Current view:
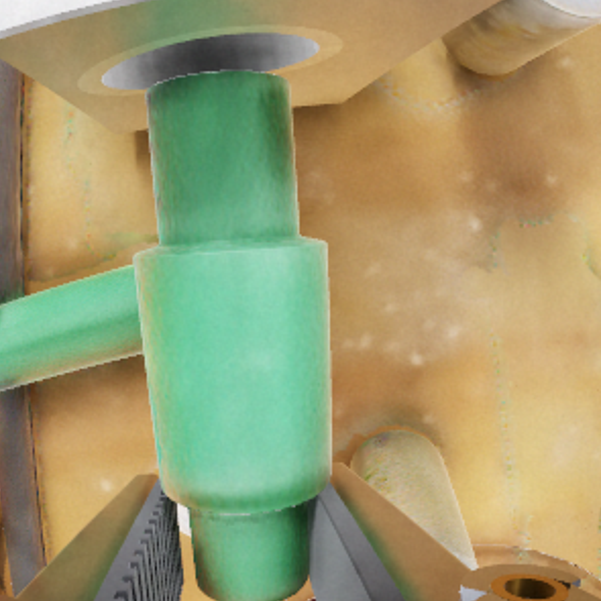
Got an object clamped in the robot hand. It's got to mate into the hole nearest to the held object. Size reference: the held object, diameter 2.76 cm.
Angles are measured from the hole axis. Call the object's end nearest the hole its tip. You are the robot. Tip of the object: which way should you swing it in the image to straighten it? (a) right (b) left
b

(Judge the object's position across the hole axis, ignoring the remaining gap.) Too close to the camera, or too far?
Too far.

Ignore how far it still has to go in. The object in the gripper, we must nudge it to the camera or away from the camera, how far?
To the camera, 4.3 mm.
